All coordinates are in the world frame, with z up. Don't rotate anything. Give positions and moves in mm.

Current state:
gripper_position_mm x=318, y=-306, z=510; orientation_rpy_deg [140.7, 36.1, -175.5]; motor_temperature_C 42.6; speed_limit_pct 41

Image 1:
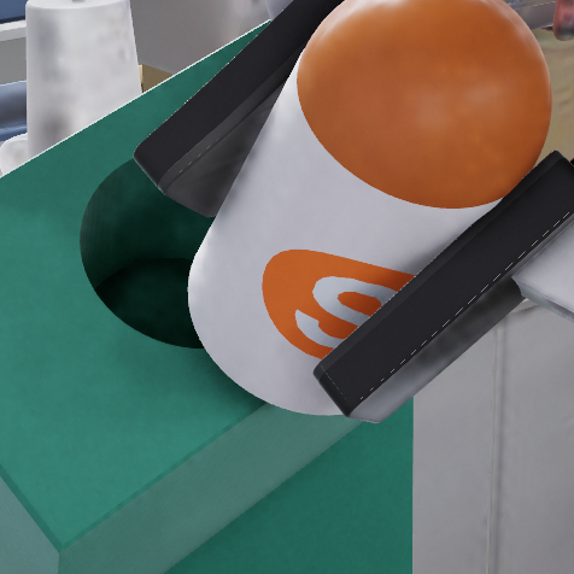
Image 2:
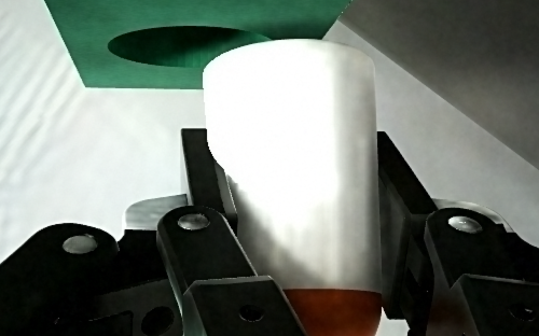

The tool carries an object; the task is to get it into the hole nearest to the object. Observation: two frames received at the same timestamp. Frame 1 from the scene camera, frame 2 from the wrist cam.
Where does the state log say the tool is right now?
x=318, y=-306, z=510
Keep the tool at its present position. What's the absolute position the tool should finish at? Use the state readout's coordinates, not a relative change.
x=318, y=-306, z=510
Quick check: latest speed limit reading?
41%
